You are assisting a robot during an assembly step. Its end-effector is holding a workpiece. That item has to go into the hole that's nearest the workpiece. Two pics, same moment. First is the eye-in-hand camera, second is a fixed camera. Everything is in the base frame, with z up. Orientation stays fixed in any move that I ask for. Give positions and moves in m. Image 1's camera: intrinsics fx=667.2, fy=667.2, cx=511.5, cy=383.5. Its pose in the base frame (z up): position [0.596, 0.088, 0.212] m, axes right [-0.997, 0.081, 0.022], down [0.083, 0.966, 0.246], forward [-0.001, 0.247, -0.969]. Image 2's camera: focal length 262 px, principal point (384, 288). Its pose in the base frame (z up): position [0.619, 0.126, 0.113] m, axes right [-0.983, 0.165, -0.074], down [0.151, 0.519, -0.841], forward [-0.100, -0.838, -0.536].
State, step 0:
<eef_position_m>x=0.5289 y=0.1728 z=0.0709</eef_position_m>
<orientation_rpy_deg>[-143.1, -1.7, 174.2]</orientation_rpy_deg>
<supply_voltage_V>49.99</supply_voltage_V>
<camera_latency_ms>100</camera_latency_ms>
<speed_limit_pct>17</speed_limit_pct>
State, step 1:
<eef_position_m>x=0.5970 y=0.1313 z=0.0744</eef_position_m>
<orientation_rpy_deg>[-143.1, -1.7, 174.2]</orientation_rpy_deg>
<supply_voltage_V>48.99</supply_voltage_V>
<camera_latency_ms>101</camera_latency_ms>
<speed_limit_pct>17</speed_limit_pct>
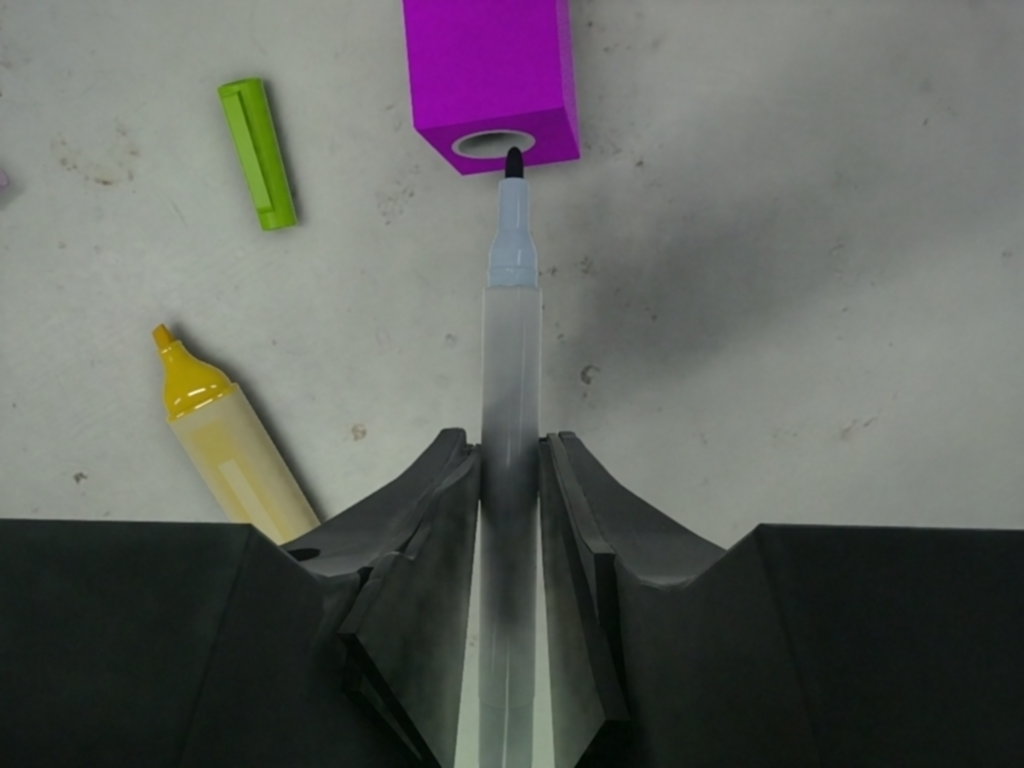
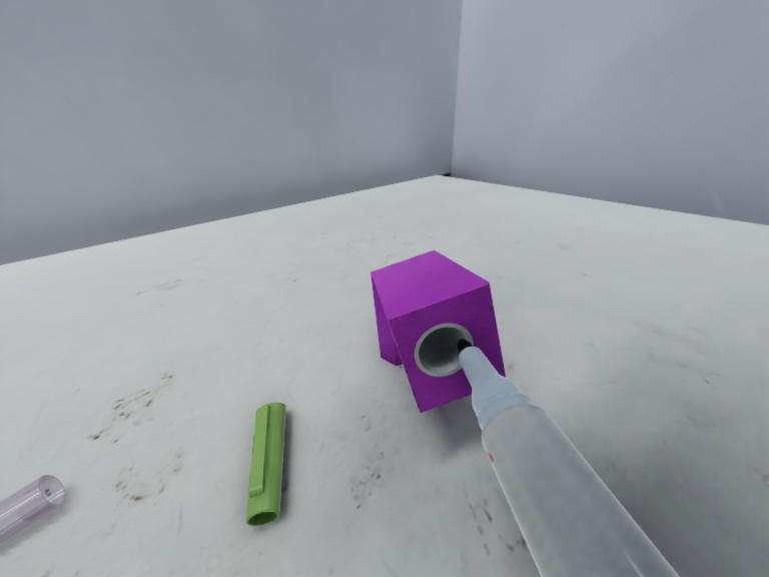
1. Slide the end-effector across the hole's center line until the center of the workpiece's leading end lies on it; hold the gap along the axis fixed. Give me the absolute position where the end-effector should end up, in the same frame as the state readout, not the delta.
x=0.6016 y=0.1321 z=0.0709
